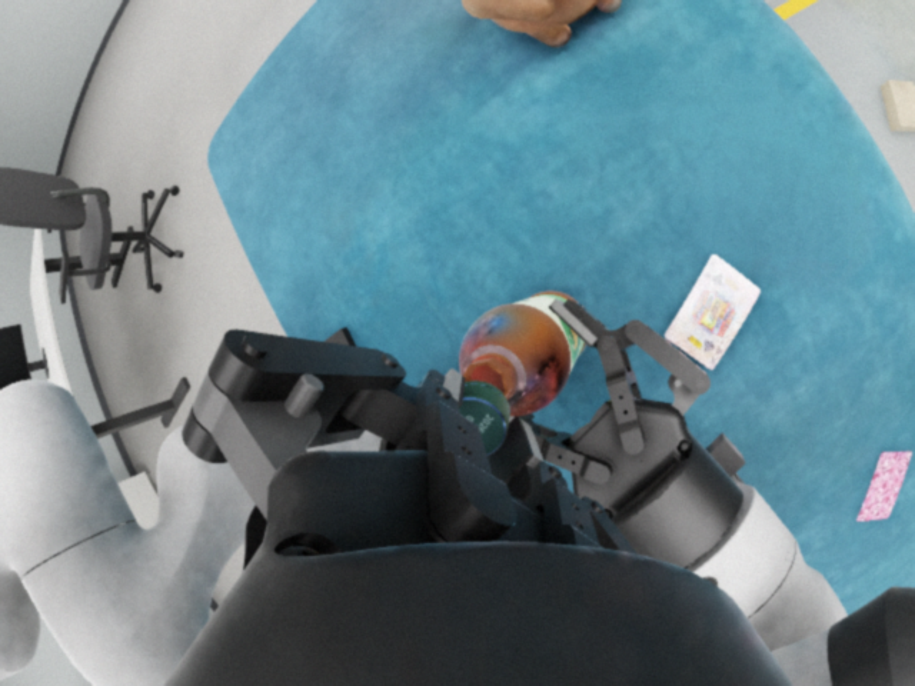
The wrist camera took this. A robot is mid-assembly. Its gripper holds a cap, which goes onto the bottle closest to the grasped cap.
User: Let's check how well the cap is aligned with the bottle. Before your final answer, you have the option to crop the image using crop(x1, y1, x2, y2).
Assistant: crop(440, 300, 590, 450)
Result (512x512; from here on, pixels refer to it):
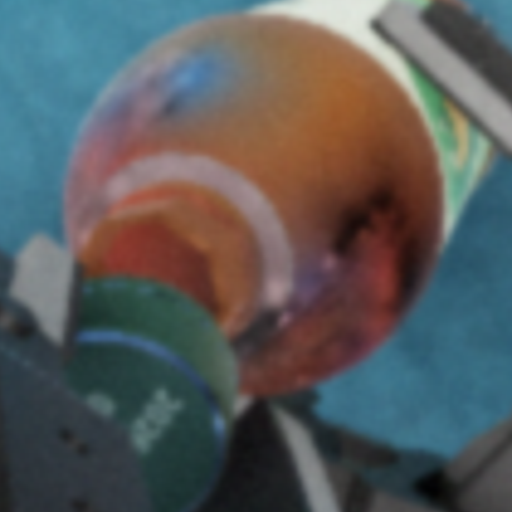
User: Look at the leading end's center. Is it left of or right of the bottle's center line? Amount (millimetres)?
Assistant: right, 2.1 mm
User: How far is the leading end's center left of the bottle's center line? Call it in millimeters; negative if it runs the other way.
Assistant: -2.1
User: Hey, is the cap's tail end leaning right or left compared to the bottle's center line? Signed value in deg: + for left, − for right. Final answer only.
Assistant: -12.5
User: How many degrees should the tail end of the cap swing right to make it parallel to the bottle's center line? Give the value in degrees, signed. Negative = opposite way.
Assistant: -12.5
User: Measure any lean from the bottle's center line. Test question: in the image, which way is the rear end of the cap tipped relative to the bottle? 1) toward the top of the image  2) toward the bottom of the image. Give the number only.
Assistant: 2
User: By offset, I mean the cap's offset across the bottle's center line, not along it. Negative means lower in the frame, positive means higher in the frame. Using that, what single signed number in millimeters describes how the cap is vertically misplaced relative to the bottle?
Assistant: -6.7 mm
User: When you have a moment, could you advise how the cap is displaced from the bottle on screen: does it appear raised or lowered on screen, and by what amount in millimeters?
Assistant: Lowered, 6.7 mm
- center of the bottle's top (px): (148, 292)
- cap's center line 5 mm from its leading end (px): (118, 397)
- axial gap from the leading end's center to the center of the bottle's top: 14.9 mm
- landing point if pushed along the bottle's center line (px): (161, 342)
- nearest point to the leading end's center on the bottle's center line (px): (109, 326)
